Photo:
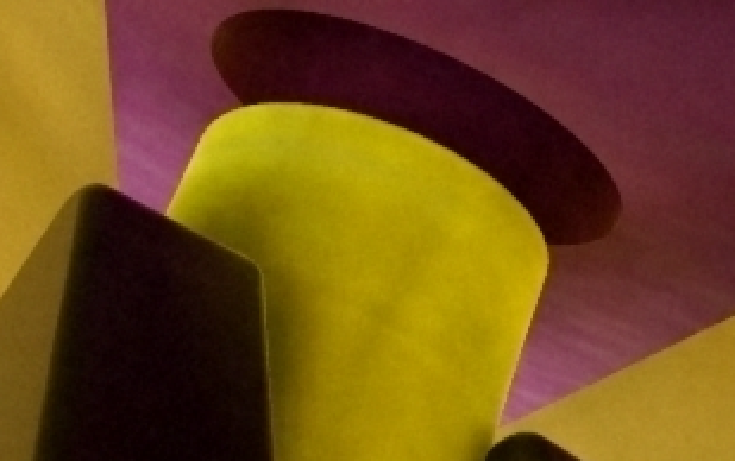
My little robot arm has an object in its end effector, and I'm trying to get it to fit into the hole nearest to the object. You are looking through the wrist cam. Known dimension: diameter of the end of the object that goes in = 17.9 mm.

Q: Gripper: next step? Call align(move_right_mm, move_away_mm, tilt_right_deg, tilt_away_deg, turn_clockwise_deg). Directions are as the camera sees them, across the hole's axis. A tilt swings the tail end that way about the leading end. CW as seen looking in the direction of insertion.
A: align(0.3, -0.2, -3, 9, 0)
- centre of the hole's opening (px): [412, 137]
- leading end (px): [372, 211]
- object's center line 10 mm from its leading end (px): [290, 416]
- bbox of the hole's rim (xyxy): [211, 9, 621, 245]
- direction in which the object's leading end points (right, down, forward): [0.35, -0.90, 0.26]
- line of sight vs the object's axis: 64 degrees
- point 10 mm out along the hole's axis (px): [317, 344]
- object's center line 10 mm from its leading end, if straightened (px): [276, 419]
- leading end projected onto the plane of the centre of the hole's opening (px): [406, 136]
